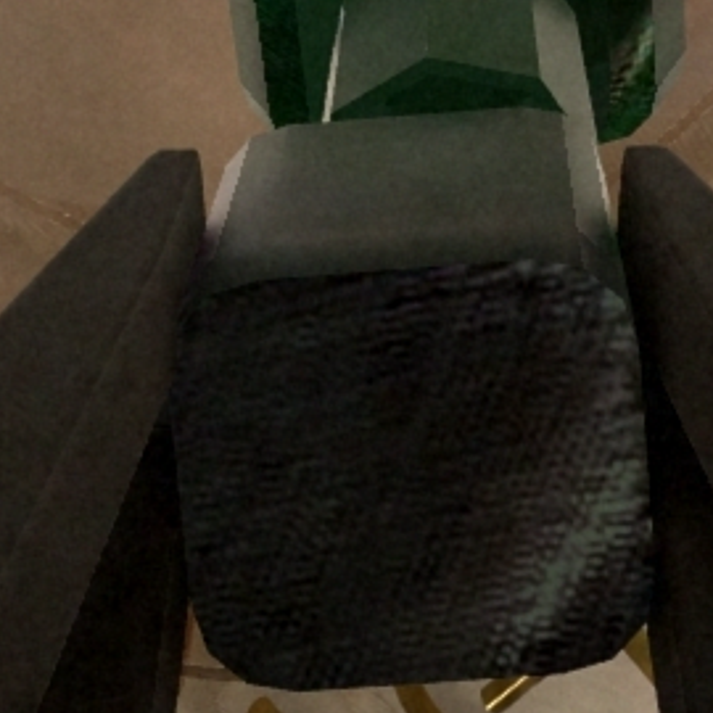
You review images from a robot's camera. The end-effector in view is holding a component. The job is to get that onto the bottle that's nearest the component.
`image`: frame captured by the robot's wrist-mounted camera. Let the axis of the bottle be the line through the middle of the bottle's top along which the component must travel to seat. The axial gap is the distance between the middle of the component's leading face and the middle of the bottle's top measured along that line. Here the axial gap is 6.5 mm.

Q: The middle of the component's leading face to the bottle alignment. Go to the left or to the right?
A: right
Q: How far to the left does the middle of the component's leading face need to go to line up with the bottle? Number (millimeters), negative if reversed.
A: -2.7
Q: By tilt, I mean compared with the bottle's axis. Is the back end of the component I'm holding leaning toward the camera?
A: Yes.
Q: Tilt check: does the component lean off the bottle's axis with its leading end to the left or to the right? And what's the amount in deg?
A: right, 0.2°
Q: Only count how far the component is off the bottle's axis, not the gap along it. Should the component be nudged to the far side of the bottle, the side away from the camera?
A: No
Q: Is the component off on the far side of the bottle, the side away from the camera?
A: Yes
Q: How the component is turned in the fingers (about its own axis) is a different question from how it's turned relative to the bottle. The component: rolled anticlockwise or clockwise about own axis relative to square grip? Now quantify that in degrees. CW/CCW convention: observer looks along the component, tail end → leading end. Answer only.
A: anticlockwise, 4.6°
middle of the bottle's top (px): [454, 188]
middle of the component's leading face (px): [420, 294]
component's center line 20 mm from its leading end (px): [416, 397]
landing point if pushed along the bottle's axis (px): [421, 249]
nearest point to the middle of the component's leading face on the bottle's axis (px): [455, 231]
